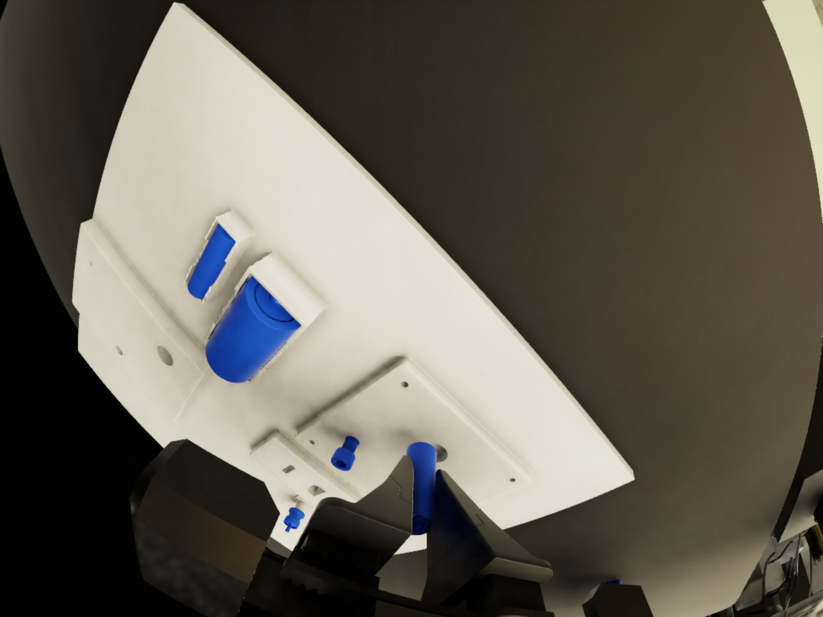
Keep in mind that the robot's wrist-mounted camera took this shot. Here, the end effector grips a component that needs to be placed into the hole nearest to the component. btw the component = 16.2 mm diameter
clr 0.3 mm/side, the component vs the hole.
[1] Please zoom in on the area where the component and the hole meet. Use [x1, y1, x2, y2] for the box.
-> [350, 380, 520, 550]
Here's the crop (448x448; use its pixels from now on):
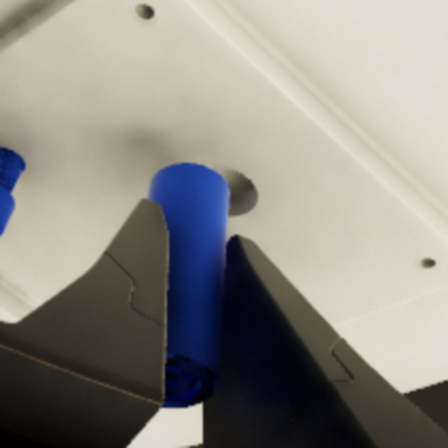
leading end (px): (189, 190)
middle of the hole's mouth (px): (218, 192)
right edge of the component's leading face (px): (228, 197)
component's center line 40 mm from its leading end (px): (171, 344)
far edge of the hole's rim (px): (211, 214)
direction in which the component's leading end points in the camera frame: [0.09, -0.36, 0.93]
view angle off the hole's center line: 51 degrees
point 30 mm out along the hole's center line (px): (186, 302)
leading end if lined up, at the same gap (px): (207, 232)
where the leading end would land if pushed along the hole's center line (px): (201, 150)
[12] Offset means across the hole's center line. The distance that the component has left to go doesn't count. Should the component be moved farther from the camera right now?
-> Yes
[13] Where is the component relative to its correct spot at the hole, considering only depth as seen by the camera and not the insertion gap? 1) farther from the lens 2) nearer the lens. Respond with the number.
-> 2
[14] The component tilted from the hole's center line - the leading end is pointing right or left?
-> left
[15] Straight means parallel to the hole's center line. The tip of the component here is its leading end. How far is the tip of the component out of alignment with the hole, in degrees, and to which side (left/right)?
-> 8 degrees, left
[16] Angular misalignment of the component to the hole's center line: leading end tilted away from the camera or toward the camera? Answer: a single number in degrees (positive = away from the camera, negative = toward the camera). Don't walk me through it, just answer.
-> 8
